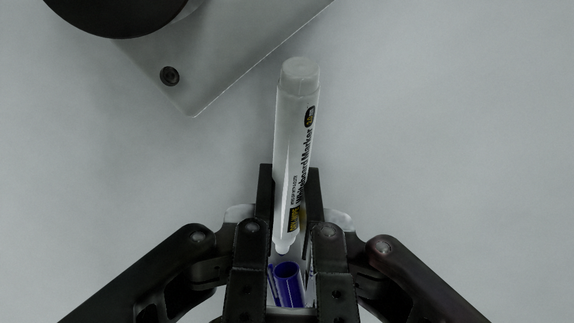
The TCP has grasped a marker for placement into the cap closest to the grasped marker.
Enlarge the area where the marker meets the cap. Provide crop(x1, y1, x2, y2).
crop(240, 210, 340, 310)
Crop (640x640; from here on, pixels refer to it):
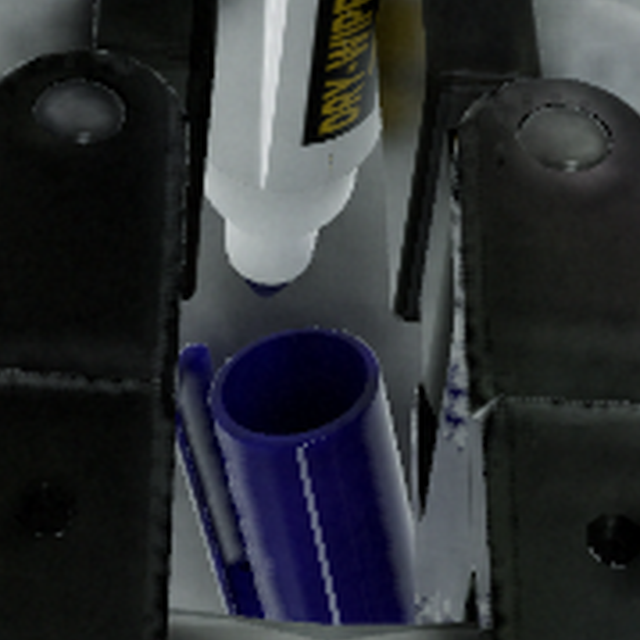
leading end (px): [265, 291]
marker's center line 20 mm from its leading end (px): [277, 165]
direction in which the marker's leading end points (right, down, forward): [-0.06, 0.67, 0.74]
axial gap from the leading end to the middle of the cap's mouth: 12.9 mm
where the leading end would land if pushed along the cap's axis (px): [292, 406]
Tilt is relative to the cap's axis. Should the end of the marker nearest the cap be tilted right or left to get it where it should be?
right
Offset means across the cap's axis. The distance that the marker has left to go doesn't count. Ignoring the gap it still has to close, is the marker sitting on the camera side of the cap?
Yes
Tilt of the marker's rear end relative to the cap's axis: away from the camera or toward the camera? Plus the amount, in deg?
toward, 24.0°
